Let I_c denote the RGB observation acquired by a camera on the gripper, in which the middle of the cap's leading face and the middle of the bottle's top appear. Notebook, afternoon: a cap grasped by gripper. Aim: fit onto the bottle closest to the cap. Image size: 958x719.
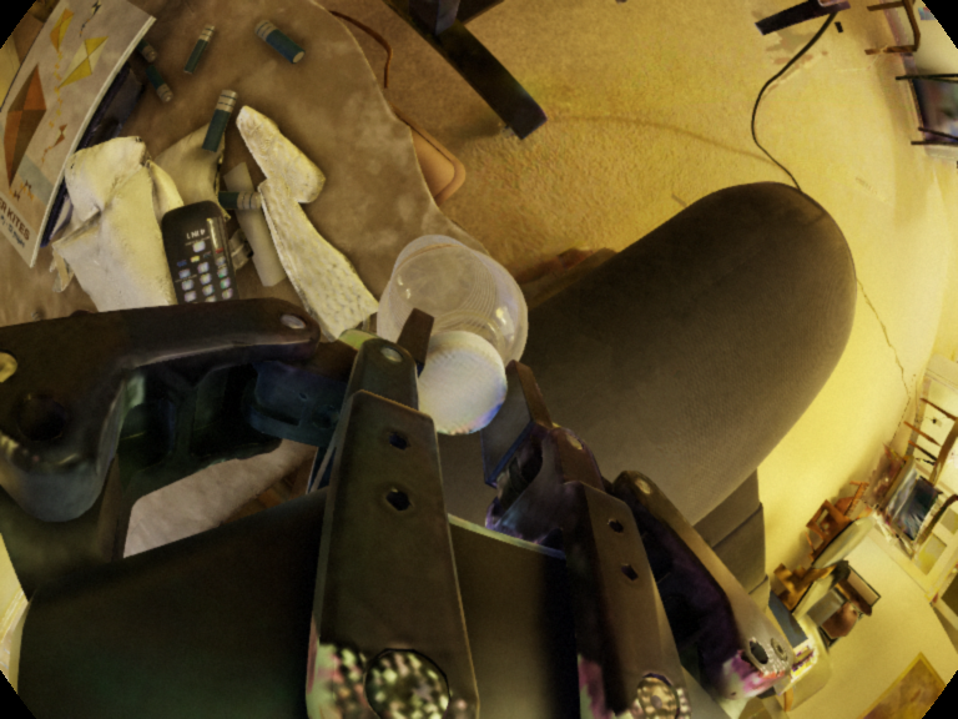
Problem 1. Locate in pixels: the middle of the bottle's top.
[468, 364]

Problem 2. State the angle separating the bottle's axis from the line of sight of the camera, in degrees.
24°

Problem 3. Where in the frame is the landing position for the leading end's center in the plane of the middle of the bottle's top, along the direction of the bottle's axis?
[452, 364]

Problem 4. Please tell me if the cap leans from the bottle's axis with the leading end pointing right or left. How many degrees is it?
right, 6°

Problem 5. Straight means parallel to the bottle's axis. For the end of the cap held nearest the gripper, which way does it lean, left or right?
left

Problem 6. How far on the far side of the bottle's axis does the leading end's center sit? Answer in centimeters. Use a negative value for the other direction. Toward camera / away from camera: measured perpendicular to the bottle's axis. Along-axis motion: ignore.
-0.2

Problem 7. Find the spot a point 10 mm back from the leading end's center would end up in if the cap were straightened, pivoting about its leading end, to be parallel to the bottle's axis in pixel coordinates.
[459, 391]

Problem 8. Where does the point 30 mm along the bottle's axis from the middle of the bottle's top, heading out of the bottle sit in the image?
[485, 409]

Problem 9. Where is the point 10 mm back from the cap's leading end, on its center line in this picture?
[455, 392]

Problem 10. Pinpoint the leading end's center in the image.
[455, 376]

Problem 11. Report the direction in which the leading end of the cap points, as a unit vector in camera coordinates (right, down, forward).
[-0.05, -0.38, 0.92]
